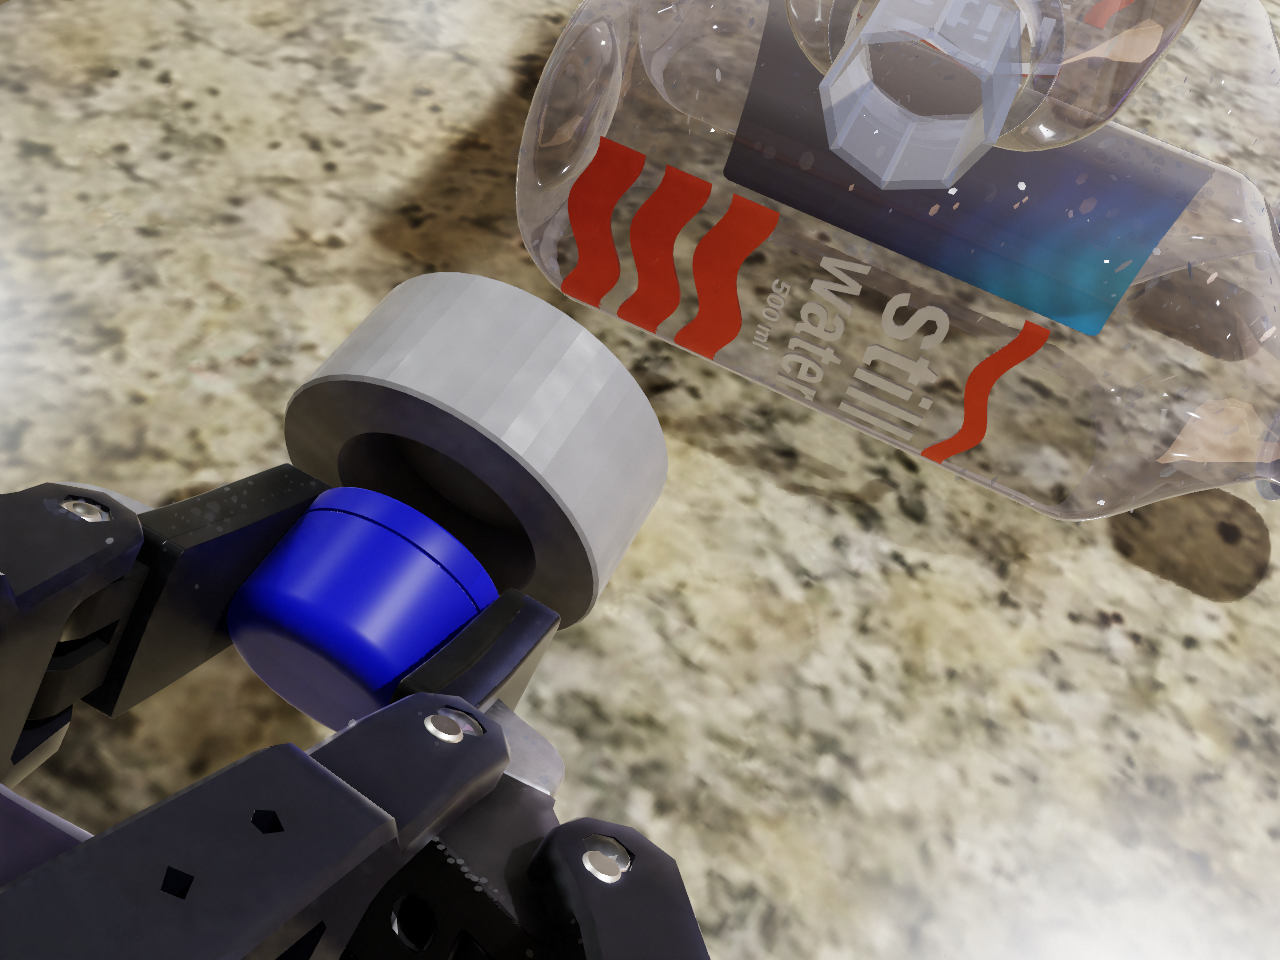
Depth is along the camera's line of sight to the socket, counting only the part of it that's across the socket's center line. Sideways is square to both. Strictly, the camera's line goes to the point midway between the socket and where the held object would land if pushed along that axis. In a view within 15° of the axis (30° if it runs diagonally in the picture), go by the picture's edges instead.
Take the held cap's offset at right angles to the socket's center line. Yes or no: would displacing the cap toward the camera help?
No

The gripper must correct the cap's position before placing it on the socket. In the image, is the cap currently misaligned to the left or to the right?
To the right

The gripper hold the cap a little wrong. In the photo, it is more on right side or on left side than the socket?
Right side
